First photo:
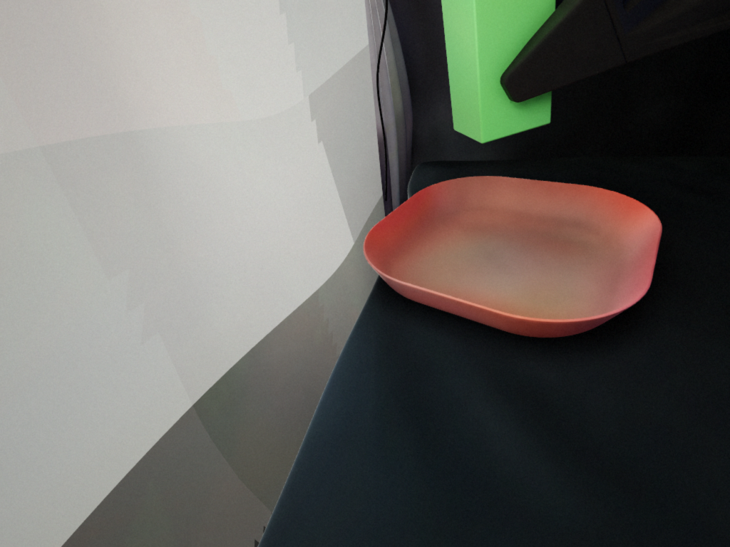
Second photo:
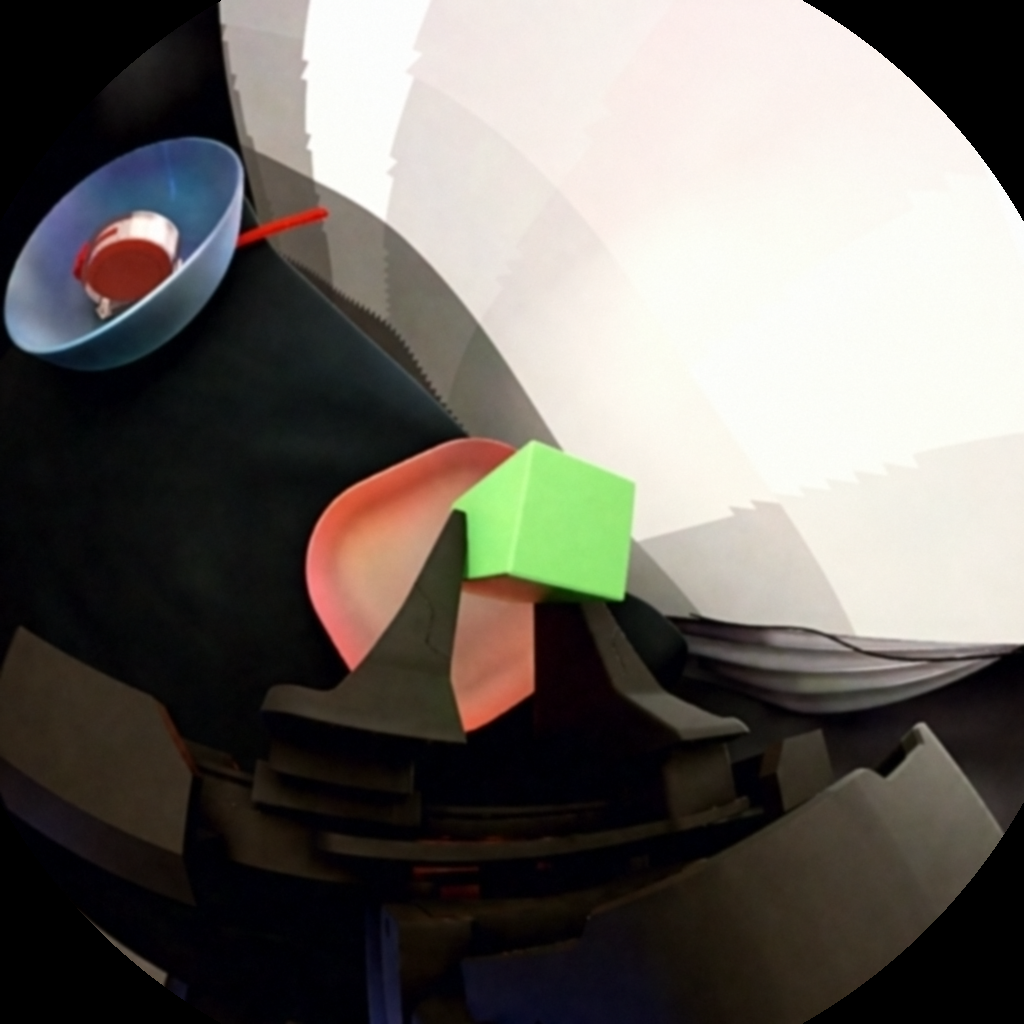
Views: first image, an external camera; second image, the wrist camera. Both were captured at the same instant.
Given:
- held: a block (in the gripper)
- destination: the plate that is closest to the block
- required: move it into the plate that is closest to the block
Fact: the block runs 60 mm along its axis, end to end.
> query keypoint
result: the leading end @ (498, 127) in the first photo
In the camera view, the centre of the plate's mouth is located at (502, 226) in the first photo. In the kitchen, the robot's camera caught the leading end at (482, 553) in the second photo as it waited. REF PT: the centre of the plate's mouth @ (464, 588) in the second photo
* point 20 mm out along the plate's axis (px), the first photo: (505, 191)
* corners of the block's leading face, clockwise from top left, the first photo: (453, 130), (513, 112), (551, 123), (481, 144)
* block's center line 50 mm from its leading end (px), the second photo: (557, 529)
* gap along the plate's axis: 55.5 mm
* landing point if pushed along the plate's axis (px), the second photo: (447, 556)
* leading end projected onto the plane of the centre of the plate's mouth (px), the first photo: (491, 241)
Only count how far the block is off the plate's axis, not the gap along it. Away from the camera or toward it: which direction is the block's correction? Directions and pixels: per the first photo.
Away from the camera.
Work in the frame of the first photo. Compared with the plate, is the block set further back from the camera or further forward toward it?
Further forward
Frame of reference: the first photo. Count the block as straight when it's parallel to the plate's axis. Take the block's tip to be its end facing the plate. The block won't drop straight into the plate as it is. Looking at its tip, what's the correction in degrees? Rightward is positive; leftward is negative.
-5°
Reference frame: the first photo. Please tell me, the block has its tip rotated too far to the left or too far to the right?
Too far to the right.
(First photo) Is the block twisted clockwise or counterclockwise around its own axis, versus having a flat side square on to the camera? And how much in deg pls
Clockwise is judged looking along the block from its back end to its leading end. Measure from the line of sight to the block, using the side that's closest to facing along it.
counterclockwise, 27°
